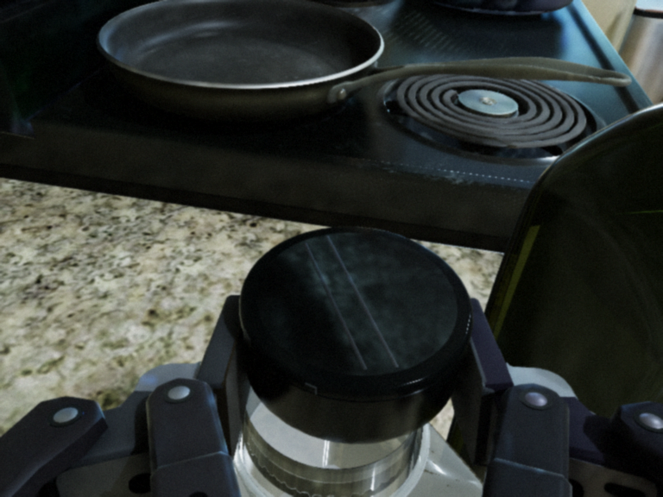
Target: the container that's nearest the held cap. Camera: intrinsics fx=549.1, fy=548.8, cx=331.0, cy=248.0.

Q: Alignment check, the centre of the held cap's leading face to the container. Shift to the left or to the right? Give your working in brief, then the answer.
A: Leading end at (351, 348), container at (333, 386)
Gap along the axis ≈ 8.9 mm
Pushed straight on, it lands at (348, 371)
Its miss has a component of 14.2 px to the right
Scale that way ≈ 3.81 px/mm
Offset = 14.2 / 3.81 = 3.7 mm
=> Left

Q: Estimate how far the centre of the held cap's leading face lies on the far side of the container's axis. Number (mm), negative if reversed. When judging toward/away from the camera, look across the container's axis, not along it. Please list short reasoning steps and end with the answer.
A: Leading end at (351, 348), container at (333, 386)
Gap along the axis ≈ 8.9 mm
Pushed straight on, it lands at (348, 371)
Its miss has a component of 16.6 px further from the camera
Scale that way ≈ 3.06 px/mm
Offset = 16.6 / 3.06 = 5.4 mm
=> 5.4

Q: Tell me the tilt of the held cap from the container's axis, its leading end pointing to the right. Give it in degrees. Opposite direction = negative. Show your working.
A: Leading end at (351, 348)
10 mm back along its center line: (353, 321)
If it were straight, that would be at (354, 321)
The difference has a component of 0.0 px to the left
At about 4.08 px/mm, that's 0.0 / 4.08 = 0.0 mm
Its top leans asin(0.0 / 10) = 0° that way
=> 0

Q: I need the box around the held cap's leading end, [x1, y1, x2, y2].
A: [244, 276, 457, 446]

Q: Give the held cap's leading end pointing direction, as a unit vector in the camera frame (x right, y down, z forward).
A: [-0.05, 0.77, 0.64]
